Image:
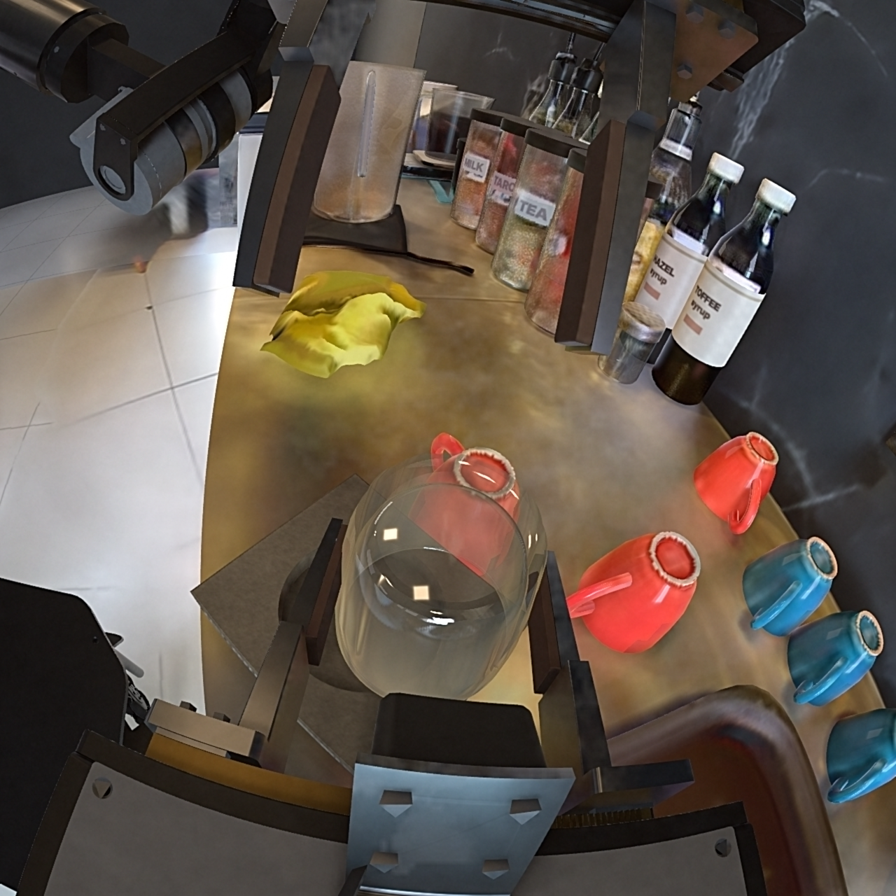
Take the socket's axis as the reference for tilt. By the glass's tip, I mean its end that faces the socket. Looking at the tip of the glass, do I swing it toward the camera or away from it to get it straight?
Toward

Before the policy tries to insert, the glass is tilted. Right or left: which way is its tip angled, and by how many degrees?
Right, 2 degrees

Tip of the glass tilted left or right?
Right

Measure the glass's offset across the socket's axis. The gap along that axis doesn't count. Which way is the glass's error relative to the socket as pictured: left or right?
Right

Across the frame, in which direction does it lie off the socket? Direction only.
right

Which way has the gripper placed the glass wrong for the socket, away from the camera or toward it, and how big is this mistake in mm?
Toward the camera, 2.9 mm.
